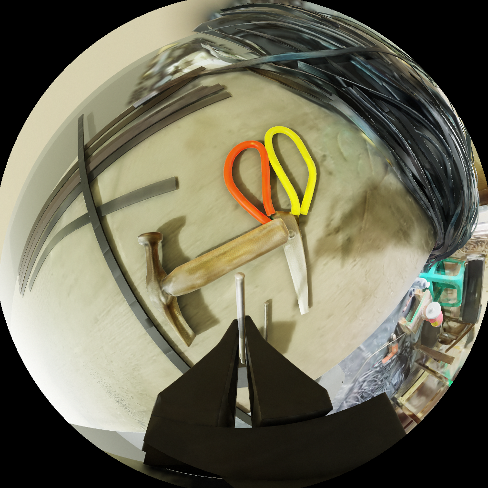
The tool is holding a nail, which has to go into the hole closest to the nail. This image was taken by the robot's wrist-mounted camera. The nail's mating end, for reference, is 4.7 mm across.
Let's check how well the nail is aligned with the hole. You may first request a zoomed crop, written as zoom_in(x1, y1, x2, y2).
zoom_in(200, 320, 300, 420)
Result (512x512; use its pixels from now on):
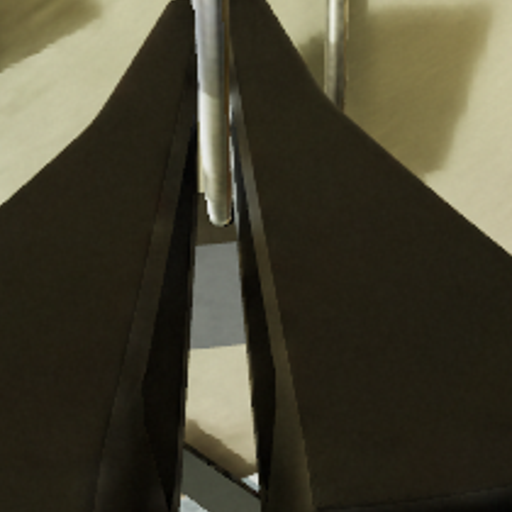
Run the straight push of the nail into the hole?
No. Swing the nail's tail end 14.9 degrees further from the camera, pivoting on its leading end. Shift the nail 0.0096 m further from the camera. Then guide it straight in.
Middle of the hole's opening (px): (221,215)
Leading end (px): (220,217)
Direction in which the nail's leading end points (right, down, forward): [0.02, 0.91, 0.42]
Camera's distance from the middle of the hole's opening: 17.5 cm
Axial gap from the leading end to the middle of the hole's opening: 0.0106 m
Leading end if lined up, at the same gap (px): (220,178)
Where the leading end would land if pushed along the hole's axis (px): (221,253)
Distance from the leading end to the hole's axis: 0.0096 m
